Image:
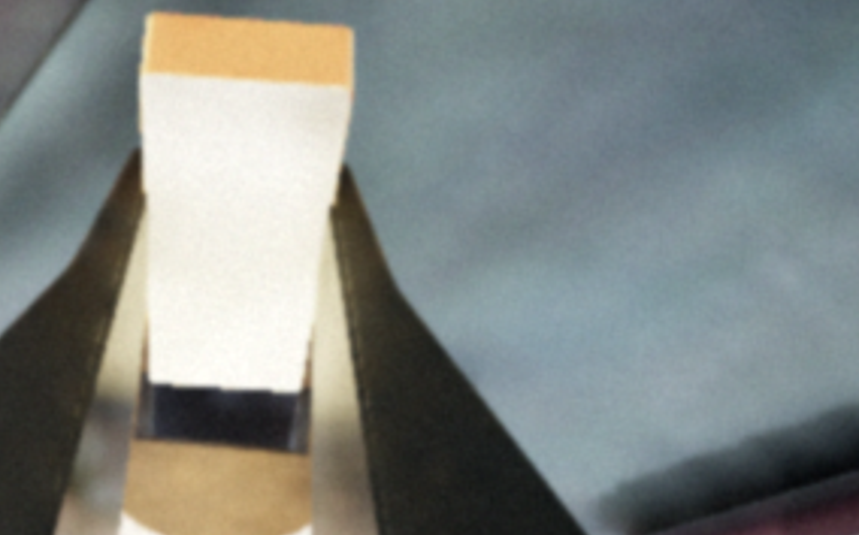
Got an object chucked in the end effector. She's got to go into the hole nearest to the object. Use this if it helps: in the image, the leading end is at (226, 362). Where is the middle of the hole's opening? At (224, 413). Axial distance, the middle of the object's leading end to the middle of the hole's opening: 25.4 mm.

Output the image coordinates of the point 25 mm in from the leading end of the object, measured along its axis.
(232, 280)
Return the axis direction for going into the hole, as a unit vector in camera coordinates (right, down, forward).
[-0.09, 0.57, 0.82]
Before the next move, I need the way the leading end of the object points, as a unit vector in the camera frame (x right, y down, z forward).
[-0.07, 0.54, 0.84]
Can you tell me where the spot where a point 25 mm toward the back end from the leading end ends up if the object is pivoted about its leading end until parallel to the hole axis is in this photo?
(234, 276)
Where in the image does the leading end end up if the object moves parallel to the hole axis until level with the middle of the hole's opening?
(219, 434)
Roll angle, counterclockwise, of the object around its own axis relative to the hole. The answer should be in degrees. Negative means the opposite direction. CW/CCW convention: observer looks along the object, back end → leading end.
2
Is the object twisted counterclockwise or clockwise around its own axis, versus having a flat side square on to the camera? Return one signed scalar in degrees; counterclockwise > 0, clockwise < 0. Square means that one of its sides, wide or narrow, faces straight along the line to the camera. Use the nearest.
1
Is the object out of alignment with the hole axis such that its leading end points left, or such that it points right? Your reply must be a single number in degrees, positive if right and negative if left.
1
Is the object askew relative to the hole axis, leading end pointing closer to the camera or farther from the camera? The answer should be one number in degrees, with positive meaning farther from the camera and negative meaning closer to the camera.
2
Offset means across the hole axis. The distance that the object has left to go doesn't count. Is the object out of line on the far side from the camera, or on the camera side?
On the camera side, 4 mm.
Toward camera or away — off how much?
4 mm toward the camera.
